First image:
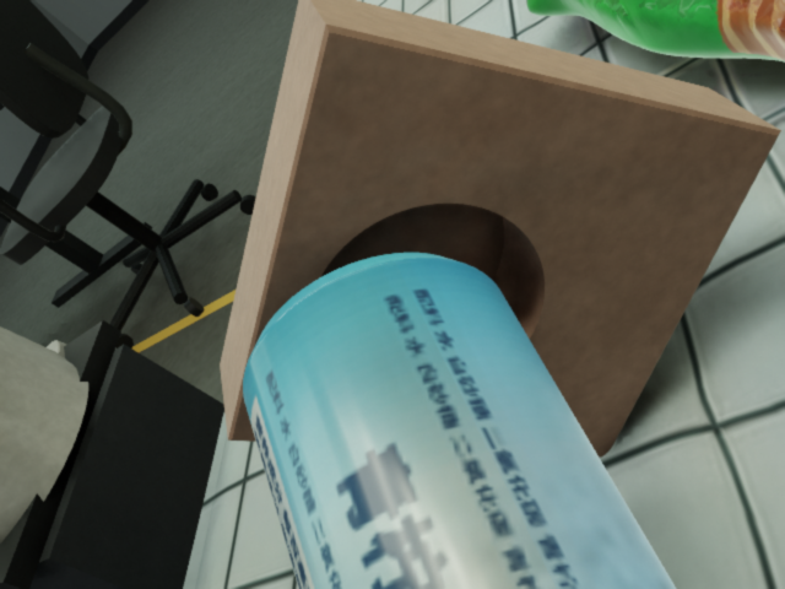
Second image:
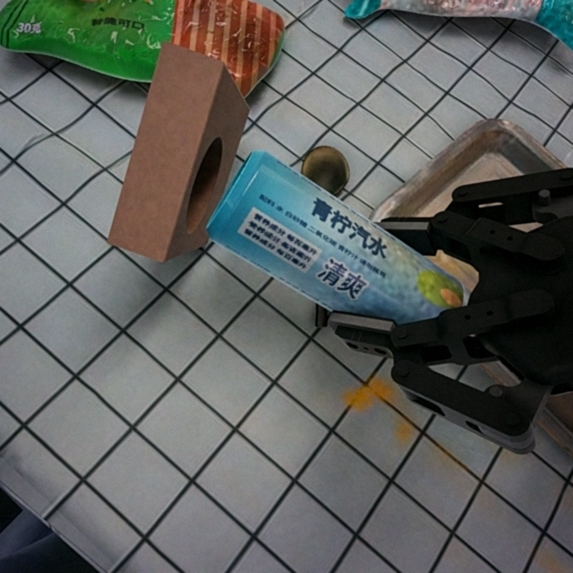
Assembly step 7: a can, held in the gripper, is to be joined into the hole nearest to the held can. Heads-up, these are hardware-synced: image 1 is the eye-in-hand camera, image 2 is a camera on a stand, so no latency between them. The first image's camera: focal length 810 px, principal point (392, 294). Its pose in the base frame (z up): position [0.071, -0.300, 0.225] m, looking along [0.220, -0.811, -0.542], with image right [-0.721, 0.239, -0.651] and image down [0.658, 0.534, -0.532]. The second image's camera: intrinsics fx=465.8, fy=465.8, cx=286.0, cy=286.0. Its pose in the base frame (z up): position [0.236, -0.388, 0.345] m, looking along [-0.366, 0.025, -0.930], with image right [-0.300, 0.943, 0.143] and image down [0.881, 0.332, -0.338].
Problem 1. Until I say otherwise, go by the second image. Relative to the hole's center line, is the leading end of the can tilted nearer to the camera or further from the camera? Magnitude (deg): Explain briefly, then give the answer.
If it were straight, the can would be seen about 81° from end-on
It's seen about 92° from end-on
Its back end leans 92 - 81 = 11° further from the camera, so its leading end points nearer to the camera
Final answer: nearer, 11°
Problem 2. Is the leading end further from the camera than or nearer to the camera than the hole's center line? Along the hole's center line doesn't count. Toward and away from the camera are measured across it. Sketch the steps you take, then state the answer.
The second image: leading end at (228, 190), hole at (204, 186)
The first image: leading end at (370, 337), hole at (429, 314)
Let g be the gap along the axis, d the offset away from the second image's camera, and s the offset downward in the second image
s ≈ -2.4 mm
In the second image it looks 11.8 mm out along the axis: 0.98 g + 0.2 d = 11.8
In the first image it looks -12.5 mm across the axis (right is positive): 0.76 d - 0.65 s = -12.5
Solving: g = 15.8 mm, d = -18.5 mm
Final answer: nearer
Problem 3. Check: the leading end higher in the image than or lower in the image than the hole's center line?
higher
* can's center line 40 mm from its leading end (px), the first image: (448, 518)
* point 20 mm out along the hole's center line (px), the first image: (456, 369)
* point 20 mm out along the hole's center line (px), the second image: (239, 198)
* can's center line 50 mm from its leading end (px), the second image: (309, 241)
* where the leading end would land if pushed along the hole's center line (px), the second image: (199, 179)
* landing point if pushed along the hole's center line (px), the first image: (353, 294)
